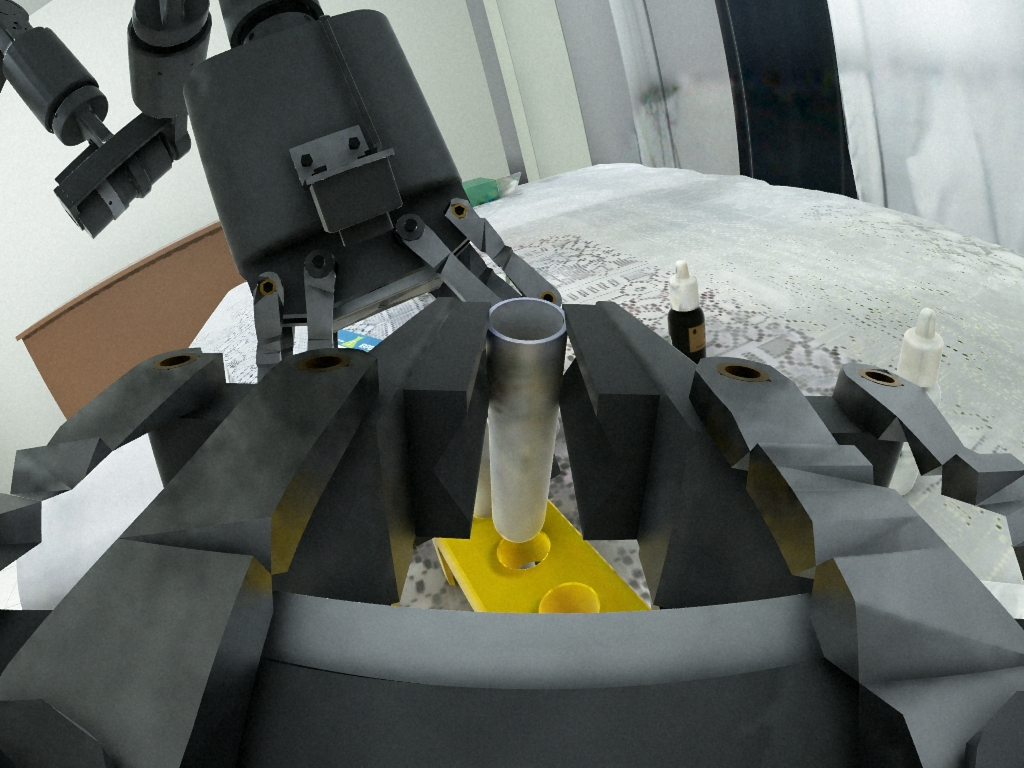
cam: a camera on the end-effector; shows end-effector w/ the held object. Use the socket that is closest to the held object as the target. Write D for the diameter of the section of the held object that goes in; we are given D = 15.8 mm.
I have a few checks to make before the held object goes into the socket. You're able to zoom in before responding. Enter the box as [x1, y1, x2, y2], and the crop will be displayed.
[390, 400, 620, 630]
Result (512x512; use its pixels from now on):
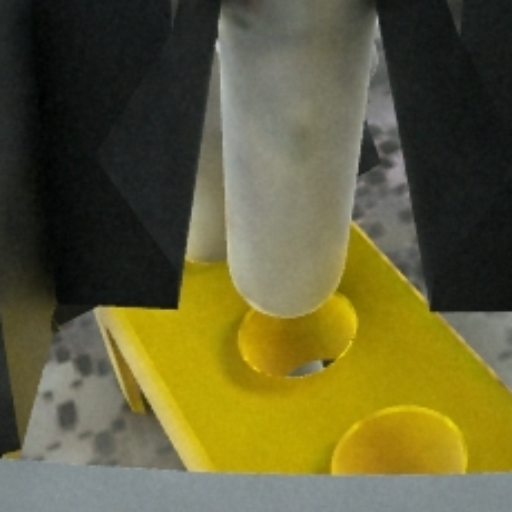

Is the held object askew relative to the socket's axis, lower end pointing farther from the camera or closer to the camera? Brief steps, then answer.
If it were straight, the held object would be seen about 44° from end-on
It's seen about 32° from end-on
Its rear end leans 44 - 32 = 12° closer to the camera, so its lower end points farther from the camera
Answer: Farther

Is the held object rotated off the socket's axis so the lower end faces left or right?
Left

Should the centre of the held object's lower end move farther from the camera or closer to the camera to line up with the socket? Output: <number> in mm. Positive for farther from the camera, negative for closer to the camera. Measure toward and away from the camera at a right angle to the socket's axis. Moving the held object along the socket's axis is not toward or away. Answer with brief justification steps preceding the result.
Lower end at (285, 282), socket at (297, 329)
Gap along the axis ≈ 5.1 mm
Pushed straight in, it lands at (293, 305)
Its miss has a component of 24.6 px farther from the camera
Scale that way ≈ 5.24 px/mm
Offset = 24.6 / 5.24 = 4.7 mm
Answer: -4.7
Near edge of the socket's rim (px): (311, 371)
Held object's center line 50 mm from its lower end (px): (297, 25)
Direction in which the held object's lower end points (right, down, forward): [-0.02, 0.75, 0.66]
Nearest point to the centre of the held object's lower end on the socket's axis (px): (289, 307)
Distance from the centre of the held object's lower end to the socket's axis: 4.7 mm
